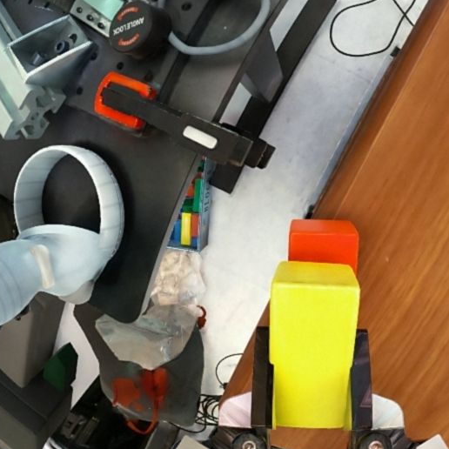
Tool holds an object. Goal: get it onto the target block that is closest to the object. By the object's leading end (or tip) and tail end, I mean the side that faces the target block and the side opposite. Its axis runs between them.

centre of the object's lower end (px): x=310, y=329
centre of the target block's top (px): x=321, y=299
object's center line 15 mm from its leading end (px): x=311, y=346
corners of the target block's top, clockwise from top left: x=287, y=231, x=359, y=233, x=349, y=356, x=287, y=355
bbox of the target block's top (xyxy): [287, 231, 359, 356]
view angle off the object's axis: 26°
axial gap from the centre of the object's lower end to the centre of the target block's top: 8 mm
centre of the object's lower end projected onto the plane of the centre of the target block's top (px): x=310, y=320
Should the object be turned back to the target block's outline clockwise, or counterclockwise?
counterclockwise
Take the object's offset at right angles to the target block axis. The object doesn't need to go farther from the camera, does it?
No, it doesn't.
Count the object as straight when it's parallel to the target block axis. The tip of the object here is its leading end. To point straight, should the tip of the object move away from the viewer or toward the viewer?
toward
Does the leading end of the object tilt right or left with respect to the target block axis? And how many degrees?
1° right
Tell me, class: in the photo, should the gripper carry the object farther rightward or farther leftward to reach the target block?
It should carry it farther rightward.
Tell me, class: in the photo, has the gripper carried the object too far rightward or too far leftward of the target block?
It has carried it too far leftward.
